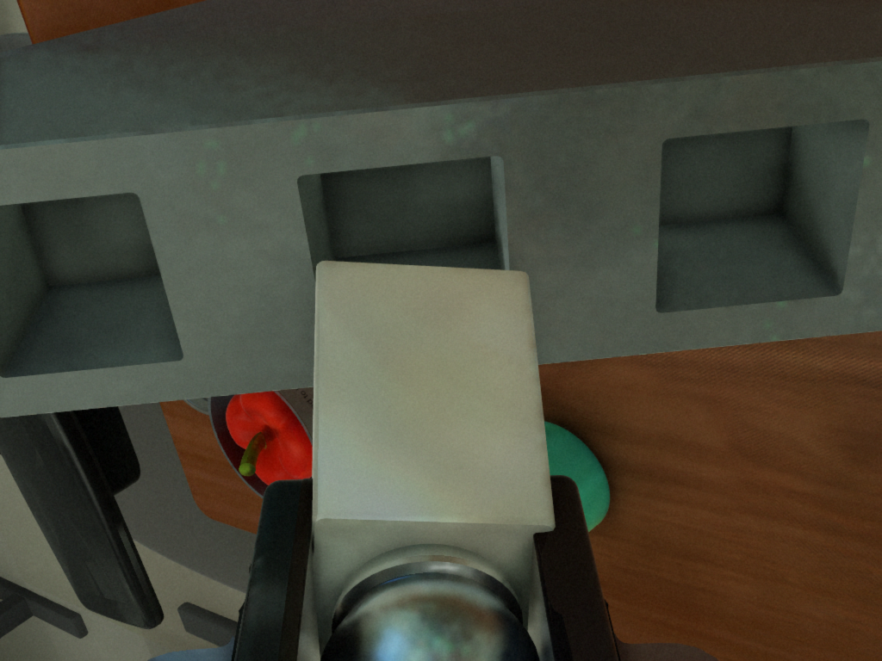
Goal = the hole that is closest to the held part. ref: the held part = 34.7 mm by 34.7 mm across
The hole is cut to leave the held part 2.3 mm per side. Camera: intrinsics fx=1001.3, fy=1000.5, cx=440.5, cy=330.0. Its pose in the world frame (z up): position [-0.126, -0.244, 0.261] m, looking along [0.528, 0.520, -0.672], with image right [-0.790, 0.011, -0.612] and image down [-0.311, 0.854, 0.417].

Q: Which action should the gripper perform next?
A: Turn the held part 10° counterclockwise, as seen from its back end. Then guide it straight in.
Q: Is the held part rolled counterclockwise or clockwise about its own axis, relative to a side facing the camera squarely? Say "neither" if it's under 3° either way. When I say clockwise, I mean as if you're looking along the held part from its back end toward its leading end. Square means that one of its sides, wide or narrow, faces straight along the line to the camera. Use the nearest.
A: clockwise
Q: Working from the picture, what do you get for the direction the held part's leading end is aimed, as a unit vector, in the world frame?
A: [0.65, -0.03, -0.76]
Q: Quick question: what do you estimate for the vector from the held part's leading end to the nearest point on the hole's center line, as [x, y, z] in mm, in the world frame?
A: [0.2, -0.2, 0.2]
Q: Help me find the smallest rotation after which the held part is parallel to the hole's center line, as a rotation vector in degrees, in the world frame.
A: [0, 0, 0]
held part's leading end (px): (416, 351)
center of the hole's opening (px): (410, 255)
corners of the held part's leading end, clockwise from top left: (316, 258), (529, 269), (504, 434), (313, 427)
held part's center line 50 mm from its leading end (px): (425, 567)
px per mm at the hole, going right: 5.0
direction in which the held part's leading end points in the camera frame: [-0.04, -0.54, 0.84]
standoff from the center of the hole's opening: 33.3 mm
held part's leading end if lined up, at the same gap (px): (414, 350)
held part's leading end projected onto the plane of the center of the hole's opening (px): (411, 256)
